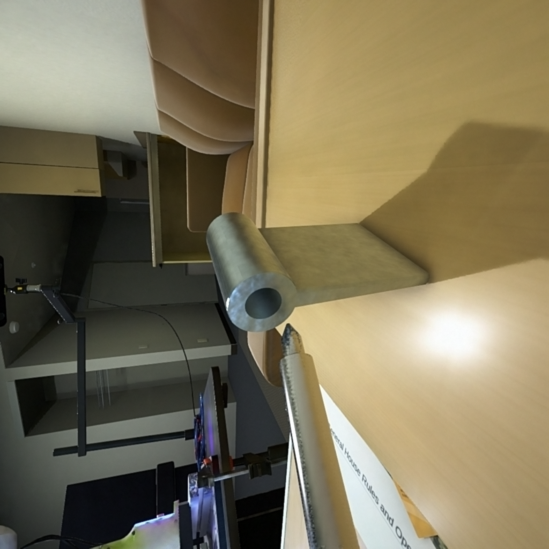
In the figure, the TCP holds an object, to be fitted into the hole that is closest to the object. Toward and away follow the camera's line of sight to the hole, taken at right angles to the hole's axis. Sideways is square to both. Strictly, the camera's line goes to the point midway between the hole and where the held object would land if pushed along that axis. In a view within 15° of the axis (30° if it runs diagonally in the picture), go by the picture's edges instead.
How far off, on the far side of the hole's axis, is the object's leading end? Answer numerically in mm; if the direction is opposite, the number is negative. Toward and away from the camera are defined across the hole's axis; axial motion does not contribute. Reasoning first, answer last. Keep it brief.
Leading end at (288, 324), hole at (263, 303)
Gap along the axis ≈ 2.9 mm
Pushed straight in, it lands at (284, 318)
Its miss has a component of 22.6 px away from the camera
Scale that way ≈ 2.56 px/mm
Offset = 22.6 / 2.56 = 8.8 mm
=> +8.8
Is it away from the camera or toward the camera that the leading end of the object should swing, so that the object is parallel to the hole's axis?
Away
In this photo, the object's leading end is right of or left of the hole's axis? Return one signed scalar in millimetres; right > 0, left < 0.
+3.7
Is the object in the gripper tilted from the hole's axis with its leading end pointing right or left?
Right
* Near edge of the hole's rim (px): (256, 290)
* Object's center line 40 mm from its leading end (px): (320, 483)
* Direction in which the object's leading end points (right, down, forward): [-0.14, -0.74, 0.66]
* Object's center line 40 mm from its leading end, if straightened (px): (357, 454)
